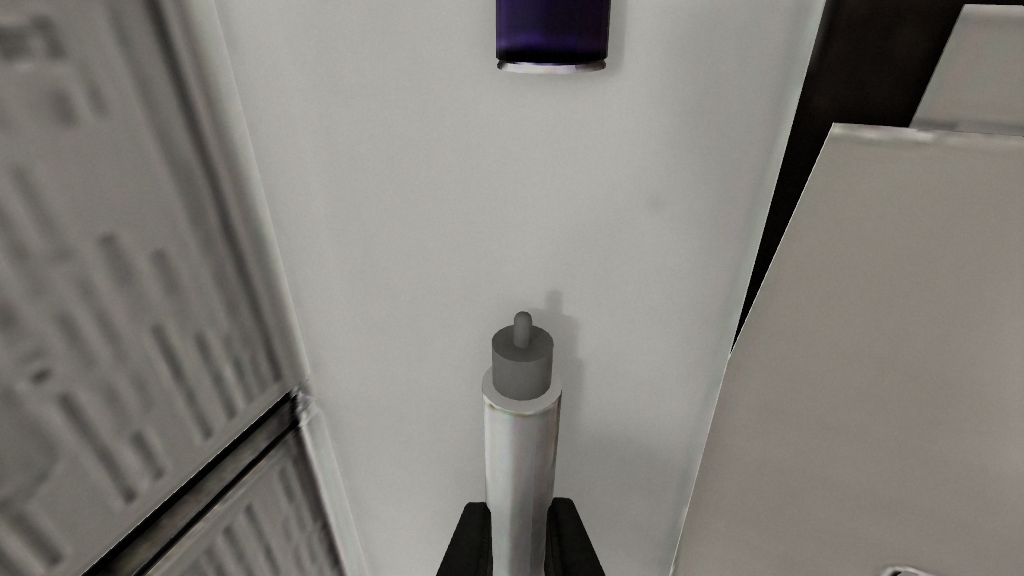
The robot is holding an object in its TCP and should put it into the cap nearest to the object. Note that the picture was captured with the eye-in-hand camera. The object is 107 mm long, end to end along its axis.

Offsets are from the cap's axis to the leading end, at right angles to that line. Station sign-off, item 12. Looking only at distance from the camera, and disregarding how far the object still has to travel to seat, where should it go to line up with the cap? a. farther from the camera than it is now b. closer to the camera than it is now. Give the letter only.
a

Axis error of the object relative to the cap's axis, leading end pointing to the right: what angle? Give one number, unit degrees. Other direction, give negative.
+1

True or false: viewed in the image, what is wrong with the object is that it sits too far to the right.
False
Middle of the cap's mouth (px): (550, 66)
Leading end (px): (523, 312)
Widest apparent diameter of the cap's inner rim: 90 px
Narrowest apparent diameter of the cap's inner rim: 11 px
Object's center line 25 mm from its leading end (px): (520, 433)
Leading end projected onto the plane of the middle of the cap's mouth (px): (524, 71)
